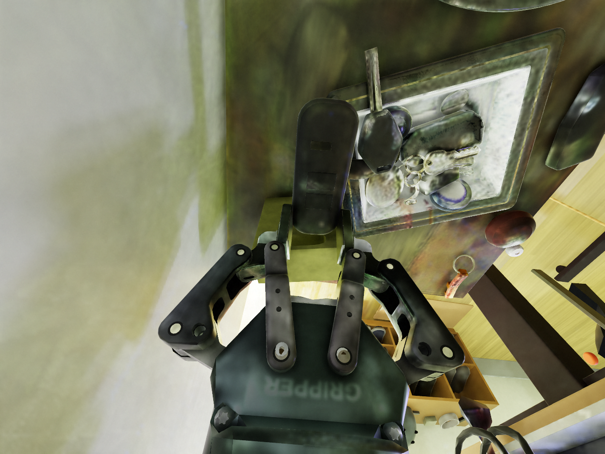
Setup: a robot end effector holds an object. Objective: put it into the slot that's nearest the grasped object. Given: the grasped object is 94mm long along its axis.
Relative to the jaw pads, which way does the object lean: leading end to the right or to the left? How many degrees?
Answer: Left, 1°

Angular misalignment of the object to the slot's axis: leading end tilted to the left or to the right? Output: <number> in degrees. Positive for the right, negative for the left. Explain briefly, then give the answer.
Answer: Leading end at (313, 232)
50 mm back along its center line: (321, 172)
If it were straight, that would be at (310, 171)
The difference has a component of 10.7 px to the right
At about 1.5 px/mm, that's 10.7 / 1.5 = 7.1 mm
Its rear end leans asin(7.1 / 50) = 8° that way, so its leading end points to the left
So: -8

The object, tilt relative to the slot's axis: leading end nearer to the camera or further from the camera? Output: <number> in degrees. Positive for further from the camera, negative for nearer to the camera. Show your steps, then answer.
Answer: If it were straight, the object would be seen about 54° from end-on
It's seen about 53° from end-on
Its rear end leans 54 - 53 = 1° nearer to the camera, so its leading end points further from the camera
So: 1
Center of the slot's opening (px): (302, 239)
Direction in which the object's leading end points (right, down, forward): [-0.08, 0.80, 0.59]
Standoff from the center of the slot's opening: 7.3 mm
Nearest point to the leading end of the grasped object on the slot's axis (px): (301, 232)
